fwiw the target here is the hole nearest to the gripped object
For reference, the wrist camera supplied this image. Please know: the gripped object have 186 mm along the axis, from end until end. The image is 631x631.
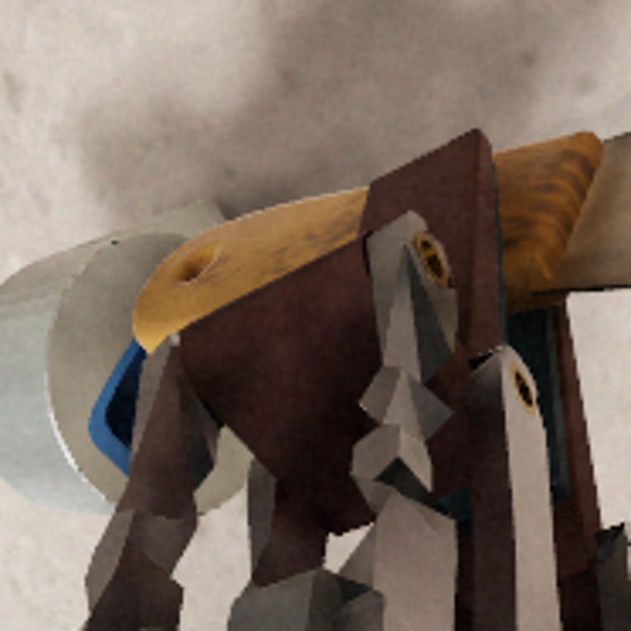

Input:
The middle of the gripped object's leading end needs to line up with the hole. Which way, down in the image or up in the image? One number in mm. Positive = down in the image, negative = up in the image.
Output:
14.6
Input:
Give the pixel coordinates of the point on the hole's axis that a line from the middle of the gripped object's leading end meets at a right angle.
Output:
(191, 373)
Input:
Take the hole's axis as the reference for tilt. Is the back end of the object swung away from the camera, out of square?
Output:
Yes
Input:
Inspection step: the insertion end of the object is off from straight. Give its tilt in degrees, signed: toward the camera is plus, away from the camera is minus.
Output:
3°
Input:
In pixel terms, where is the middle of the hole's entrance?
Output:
(172, 375)
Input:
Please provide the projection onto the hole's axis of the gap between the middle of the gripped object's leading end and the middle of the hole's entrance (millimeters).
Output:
6.9 mm
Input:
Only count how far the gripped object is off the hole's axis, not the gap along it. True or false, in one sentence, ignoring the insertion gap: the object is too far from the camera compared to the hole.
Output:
False, it is not too far from the camera.
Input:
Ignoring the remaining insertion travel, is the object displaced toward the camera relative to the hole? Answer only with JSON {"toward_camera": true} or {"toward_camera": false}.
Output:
{"toward_camera": true}
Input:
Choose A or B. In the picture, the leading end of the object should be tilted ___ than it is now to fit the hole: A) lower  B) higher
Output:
B
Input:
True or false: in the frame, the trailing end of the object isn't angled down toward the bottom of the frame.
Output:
True
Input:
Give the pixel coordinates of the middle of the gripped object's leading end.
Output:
(169, 306)
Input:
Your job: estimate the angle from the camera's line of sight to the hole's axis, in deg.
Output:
36°
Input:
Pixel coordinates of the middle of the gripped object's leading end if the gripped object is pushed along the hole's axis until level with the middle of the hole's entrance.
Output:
(150, 309)
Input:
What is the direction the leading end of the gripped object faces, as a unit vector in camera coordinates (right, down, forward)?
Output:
[-0.78, 0.15, 0.61]
